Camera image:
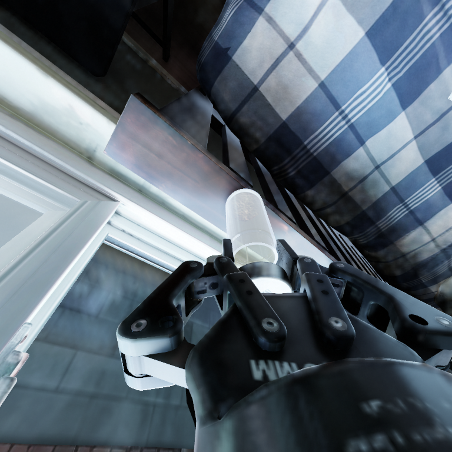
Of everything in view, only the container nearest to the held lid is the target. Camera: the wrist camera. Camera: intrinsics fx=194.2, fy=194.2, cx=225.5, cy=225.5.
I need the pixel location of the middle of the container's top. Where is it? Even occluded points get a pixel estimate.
(254, 259)

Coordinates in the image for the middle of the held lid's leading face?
(258, 281)

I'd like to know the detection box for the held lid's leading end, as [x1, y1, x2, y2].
[228, 261, 287, 298]

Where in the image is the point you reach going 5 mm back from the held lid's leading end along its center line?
(259, 287)

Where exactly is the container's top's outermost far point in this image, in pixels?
(257, 274)

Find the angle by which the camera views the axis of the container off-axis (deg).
48

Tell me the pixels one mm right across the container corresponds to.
1.2

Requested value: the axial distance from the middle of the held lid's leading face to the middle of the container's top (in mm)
18

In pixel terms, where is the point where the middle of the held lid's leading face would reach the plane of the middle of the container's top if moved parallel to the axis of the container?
(254, 263)

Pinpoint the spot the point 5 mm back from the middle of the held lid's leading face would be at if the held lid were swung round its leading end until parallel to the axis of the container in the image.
(259, 287)

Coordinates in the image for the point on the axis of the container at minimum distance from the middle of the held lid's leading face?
(257, 277)

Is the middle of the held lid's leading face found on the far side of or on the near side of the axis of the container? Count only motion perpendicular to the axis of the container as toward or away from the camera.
Far side

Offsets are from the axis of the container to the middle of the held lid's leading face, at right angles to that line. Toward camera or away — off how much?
5 mm away from the camera.

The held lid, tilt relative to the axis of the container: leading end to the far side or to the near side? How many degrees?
1° to the far side
